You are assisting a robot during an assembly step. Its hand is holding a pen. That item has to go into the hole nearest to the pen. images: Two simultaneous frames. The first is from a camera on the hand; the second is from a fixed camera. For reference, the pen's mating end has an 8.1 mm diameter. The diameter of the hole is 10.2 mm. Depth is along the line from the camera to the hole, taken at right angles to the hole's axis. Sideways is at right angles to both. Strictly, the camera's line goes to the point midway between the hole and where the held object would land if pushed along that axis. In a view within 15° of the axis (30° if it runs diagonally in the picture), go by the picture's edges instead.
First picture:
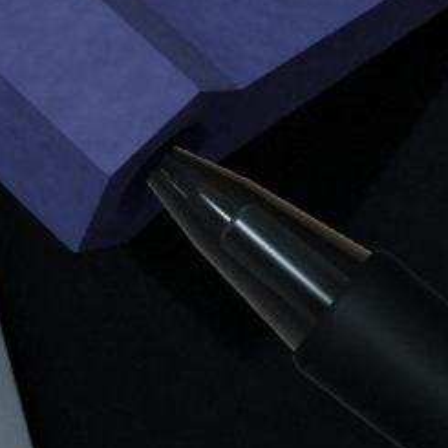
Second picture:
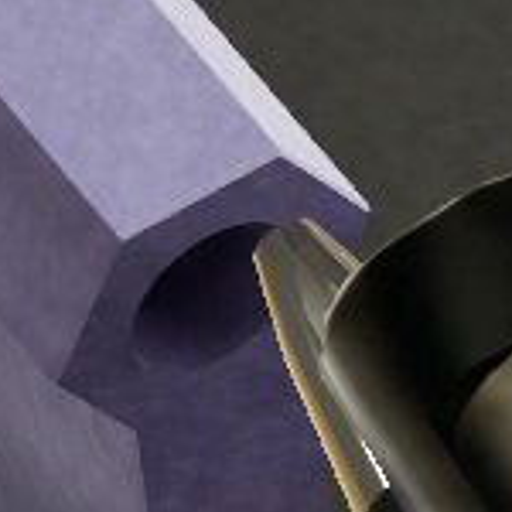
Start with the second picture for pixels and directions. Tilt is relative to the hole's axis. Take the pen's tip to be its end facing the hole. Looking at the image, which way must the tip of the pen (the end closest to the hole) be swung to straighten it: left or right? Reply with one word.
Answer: left
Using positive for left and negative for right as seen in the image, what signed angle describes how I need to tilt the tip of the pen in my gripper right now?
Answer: 6°
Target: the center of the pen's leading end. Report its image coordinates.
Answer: (283, 240)
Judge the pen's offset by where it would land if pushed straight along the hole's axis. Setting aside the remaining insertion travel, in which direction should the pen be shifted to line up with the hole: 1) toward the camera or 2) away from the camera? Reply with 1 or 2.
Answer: 2
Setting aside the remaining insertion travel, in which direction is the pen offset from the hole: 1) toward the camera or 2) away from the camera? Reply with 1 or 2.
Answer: 1
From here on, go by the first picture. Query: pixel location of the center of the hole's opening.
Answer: (162, 170)
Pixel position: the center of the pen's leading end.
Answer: (161, 164)
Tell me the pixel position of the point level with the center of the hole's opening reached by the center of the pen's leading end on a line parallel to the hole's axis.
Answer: (152, 155)
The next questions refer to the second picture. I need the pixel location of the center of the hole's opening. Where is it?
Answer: (214, 298)
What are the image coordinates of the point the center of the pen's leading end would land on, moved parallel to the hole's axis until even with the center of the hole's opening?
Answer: (272, 227)
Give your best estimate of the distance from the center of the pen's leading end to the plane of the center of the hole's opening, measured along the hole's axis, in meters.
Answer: 0.001
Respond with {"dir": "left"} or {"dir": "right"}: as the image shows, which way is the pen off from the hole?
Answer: {"dir": "right"}
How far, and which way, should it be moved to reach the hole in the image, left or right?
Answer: 5 mm left
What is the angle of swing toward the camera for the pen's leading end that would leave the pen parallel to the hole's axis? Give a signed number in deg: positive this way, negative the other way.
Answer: -8
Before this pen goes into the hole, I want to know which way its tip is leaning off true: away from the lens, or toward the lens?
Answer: Toward the lens
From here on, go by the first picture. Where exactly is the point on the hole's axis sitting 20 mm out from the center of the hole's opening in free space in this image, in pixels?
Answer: (344, 340)
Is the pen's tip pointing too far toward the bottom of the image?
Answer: Yes
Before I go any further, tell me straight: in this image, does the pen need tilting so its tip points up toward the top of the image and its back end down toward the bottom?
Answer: Yes
